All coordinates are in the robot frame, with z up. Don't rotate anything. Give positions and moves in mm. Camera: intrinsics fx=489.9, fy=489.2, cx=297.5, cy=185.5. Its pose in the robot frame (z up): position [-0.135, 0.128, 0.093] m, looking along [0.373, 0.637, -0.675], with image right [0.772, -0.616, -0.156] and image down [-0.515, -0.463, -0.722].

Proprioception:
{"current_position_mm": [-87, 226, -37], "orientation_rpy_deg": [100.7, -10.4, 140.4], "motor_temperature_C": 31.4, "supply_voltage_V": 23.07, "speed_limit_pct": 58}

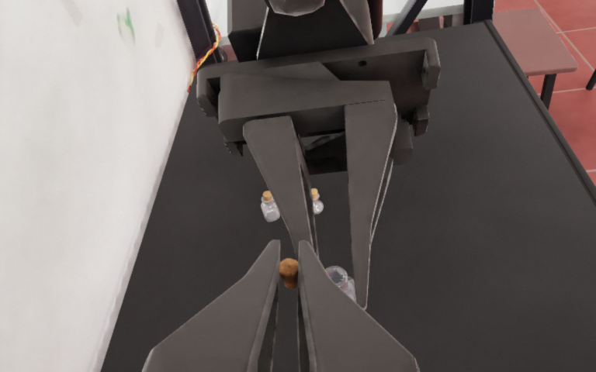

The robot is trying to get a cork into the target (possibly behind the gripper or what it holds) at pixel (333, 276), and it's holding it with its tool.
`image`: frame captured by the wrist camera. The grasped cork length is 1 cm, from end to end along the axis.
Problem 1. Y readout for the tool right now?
226
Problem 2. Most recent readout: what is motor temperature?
31.4 C
